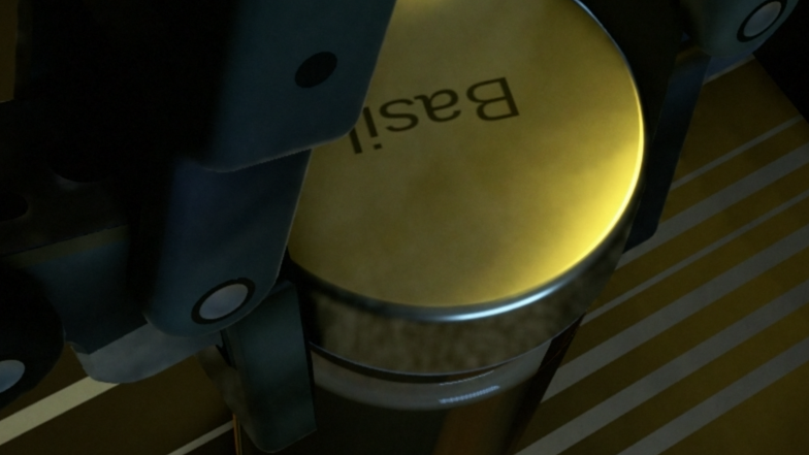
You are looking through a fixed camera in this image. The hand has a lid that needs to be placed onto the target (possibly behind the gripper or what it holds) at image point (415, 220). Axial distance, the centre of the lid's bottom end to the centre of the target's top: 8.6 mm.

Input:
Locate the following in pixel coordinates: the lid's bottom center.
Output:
(426, 187)
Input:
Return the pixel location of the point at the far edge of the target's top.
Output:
(446, 66)
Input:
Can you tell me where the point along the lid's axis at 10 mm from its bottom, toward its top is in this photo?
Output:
(429, 136)
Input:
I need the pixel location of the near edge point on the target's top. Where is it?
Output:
(380, 394)
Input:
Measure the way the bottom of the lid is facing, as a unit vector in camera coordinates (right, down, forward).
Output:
[-0.08, 0.43, 0.90]
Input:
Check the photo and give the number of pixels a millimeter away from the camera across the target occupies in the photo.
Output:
7.8
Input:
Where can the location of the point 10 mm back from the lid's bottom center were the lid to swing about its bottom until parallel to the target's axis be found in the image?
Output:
(436, 138)
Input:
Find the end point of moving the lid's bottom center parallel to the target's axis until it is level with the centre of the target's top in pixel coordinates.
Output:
(418, 224)
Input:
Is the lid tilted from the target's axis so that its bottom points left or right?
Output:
right
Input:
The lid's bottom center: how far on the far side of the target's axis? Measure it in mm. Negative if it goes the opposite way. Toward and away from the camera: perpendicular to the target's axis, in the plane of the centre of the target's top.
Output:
0
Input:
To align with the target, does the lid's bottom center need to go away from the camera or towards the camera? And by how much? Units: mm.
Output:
0 mm
